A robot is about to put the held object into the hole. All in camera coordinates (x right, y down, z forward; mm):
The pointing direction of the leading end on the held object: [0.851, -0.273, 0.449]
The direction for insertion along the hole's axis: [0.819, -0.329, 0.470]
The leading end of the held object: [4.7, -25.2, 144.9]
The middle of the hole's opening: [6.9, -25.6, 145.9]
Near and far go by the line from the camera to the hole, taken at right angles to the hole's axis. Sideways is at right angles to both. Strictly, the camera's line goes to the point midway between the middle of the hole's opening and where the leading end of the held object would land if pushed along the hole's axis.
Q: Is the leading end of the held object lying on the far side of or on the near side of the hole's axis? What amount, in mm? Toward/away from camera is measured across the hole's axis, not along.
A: 0 mm

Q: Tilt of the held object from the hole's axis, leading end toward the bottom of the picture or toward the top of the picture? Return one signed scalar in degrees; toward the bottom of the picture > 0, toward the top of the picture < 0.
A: 3

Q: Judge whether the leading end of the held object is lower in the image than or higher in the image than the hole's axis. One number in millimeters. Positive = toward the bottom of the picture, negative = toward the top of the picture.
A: -1

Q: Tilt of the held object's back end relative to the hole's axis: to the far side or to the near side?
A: far side
